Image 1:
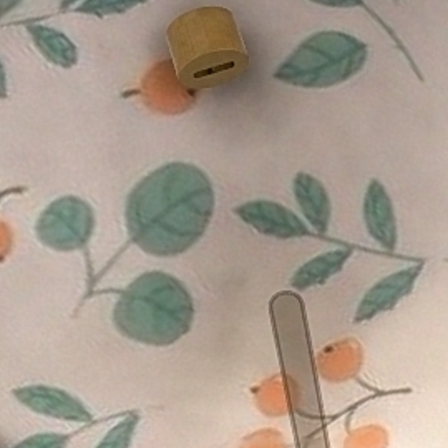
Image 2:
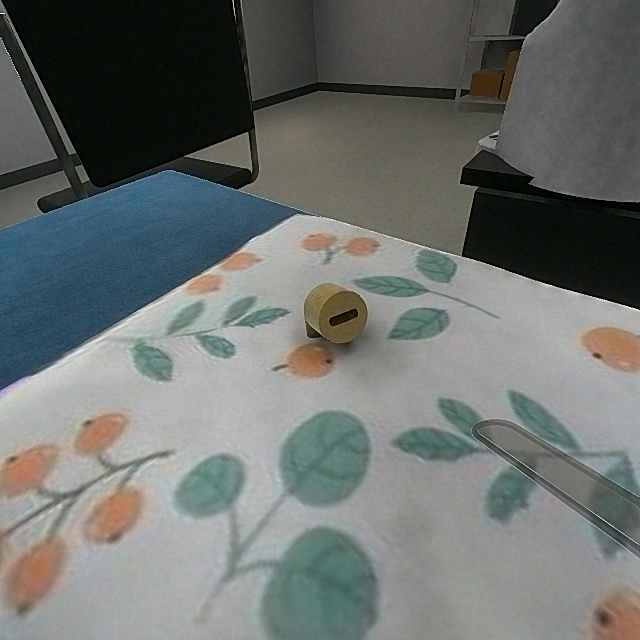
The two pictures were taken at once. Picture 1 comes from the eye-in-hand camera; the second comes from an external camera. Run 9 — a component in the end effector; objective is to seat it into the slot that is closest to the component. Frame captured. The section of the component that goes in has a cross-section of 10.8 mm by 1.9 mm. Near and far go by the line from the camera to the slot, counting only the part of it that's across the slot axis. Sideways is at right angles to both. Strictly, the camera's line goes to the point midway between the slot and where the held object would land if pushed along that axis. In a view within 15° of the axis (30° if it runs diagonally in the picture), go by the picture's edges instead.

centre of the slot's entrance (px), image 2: [343, 317]
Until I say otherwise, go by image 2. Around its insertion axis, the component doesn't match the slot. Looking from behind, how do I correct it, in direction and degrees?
Counter-clockwise by 8°
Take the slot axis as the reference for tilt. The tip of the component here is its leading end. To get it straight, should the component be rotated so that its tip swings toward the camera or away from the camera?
Toward the camera
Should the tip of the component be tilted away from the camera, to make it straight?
No
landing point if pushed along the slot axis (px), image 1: [218, 79]
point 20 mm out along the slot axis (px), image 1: [230, 124]
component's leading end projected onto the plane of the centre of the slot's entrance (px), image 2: [348, 331]
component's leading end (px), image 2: [482, 422]
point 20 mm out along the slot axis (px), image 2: [368, 332]
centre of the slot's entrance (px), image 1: [213, 70]
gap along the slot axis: 72 mm
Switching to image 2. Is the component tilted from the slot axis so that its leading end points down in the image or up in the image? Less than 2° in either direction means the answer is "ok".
ok
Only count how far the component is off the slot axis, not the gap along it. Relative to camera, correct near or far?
Near
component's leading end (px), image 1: [283, 290]
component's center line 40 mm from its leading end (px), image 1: [308, 425]
